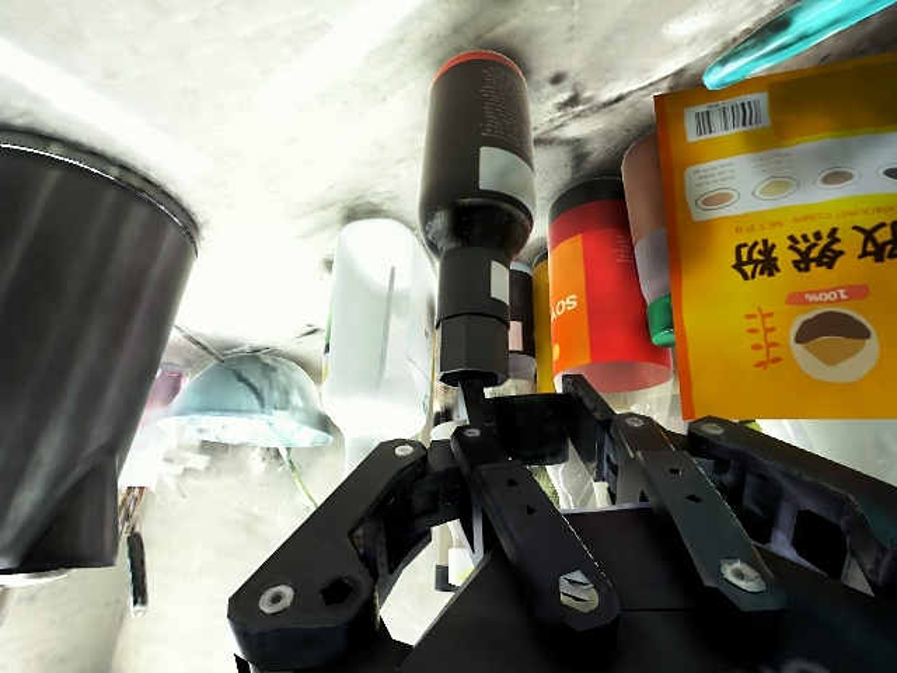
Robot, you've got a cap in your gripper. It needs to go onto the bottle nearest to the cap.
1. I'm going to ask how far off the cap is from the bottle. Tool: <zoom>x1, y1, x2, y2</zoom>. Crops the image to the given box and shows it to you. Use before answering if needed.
<zoom>370, 290, 620, 540</zoom>
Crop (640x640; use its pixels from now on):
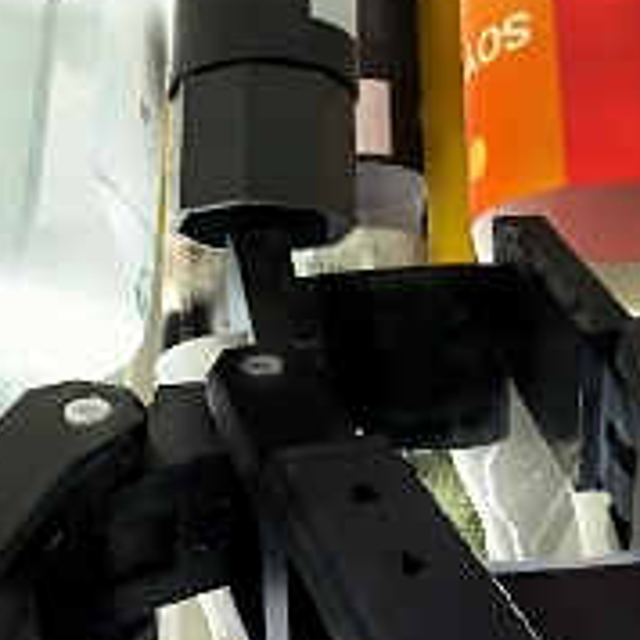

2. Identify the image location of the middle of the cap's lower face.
(380, 272)

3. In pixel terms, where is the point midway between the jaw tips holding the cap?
(385, 288)

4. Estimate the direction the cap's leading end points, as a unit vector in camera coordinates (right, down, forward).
[-0.08, -0.98, 0.18]

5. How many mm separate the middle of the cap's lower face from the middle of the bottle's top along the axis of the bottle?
6.3 mm

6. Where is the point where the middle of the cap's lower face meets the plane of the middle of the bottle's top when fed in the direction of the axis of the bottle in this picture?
(379, 231)

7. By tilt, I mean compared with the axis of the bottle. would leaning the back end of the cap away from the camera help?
no

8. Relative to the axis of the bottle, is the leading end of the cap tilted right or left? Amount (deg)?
5° left

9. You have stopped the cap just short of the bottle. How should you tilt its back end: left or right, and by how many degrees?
Left, 5°

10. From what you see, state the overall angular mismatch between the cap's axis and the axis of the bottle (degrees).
13
